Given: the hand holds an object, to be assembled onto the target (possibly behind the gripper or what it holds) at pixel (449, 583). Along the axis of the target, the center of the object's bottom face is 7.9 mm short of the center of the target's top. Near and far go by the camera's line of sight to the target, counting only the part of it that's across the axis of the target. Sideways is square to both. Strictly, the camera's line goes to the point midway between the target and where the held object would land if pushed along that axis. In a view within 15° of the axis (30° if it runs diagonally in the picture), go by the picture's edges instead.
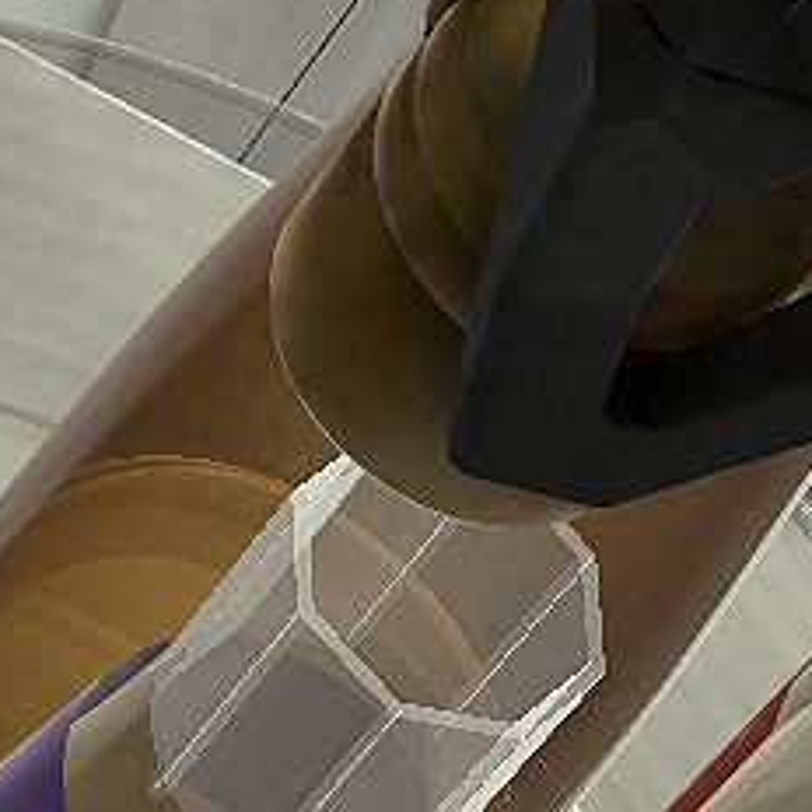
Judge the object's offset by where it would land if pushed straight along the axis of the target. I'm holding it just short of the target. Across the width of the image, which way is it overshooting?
To the left.

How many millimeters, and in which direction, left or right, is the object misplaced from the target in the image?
11.2 mm, left

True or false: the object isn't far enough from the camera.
False

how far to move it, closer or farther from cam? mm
closer, 12.9 mm

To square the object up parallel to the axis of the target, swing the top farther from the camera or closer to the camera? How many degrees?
0°
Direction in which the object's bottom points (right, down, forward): [-0.41, 0.46, 0.79]
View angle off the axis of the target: 41°
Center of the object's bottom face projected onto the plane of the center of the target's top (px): (419, 398)
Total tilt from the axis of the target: 1°
